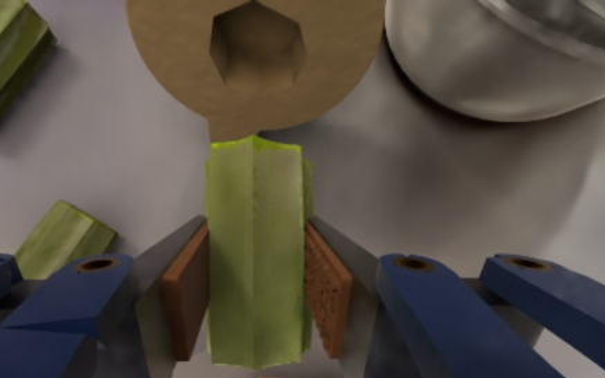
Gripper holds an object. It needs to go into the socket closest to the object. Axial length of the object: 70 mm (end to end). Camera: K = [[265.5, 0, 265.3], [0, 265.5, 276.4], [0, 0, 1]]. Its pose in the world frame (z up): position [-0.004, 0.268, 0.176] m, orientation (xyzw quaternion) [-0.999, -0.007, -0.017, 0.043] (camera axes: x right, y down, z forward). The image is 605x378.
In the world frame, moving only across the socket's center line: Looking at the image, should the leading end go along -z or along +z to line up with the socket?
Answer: -z
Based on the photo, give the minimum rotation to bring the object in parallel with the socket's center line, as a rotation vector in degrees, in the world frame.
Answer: [-6, 0, -1]
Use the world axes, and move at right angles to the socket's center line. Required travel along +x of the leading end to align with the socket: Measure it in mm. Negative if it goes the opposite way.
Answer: -1
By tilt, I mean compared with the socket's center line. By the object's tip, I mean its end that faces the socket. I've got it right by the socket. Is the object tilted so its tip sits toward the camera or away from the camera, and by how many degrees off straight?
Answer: Tip toward the camera, 6°
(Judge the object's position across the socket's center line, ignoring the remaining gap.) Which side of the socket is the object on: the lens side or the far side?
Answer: the lens side
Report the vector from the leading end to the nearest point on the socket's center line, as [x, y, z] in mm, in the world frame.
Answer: [-0.7, 0.0, -11.7]
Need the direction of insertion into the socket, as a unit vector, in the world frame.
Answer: [0.00, 1.00, 0.00]
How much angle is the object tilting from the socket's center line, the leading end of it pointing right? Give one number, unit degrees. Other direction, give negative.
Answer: -1
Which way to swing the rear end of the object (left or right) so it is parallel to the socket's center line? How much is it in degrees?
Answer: Left, 1°
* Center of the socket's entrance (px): x=256, y=57
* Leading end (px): x=256, y=160
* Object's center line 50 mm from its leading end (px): x=256, y=297
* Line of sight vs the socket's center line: 46°
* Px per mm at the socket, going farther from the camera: 2.1
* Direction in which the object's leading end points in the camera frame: [0.00, -1.00, -0.02]
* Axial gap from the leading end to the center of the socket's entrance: 52 mm
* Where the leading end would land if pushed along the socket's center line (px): x=258, y=29
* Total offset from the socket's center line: 12 mm
